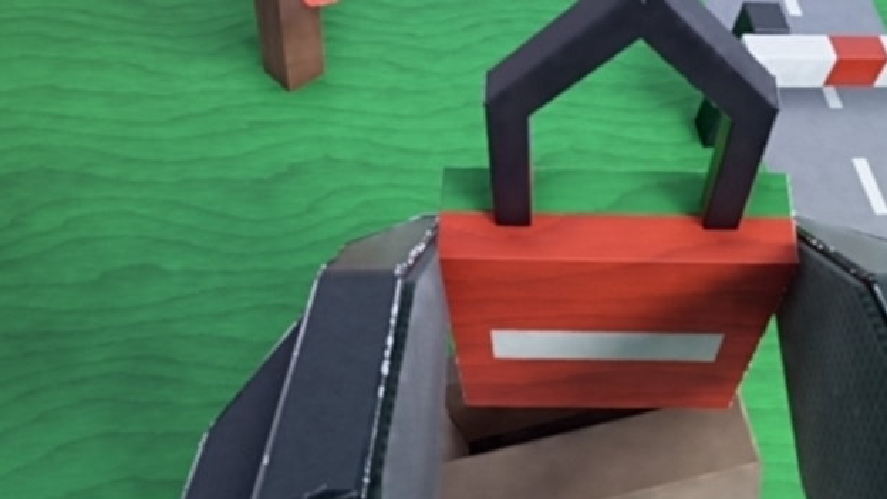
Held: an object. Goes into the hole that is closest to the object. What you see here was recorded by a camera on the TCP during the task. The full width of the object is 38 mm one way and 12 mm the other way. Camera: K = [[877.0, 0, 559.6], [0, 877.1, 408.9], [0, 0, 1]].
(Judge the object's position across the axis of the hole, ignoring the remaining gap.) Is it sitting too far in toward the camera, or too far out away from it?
Too far in toward the camera

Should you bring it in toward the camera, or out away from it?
Out away from it

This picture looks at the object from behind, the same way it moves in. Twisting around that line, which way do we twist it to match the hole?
Counterclockwise.

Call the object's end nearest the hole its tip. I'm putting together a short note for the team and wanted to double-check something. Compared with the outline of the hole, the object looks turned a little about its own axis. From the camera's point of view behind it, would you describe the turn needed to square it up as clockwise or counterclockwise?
Counterclockwise

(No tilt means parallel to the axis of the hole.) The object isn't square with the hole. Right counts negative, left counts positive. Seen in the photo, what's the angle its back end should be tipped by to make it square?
10°

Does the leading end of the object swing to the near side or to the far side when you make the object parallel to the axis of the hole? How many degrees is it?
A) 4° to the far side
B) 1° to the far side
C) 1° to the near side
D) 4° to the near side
D

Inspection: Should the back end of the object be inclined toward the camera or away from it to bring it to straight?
The back end should be inclined 4° away from the camera.

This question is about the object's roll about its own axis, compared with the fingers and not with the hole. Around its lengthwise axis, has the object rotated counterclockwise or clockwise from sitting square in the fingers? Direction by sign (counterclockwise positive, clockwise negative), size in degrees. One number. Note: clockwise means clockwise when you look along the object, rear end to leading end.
-2
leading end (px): (597, 370)
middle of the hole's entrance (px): (555, 395)
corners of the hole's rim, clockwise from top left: (430, 389), (666, 328), (688, 402), (440, 464)
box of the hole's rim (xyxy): [430, 328, 688, 464]
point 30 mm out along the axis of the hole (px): (513, 294)
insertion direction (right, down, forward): [0.17, 0.41, 0.89]
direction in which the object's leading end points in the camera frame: [-0.02, 0.40, 0.92]
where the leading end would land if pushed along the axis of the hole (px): (605, 398)
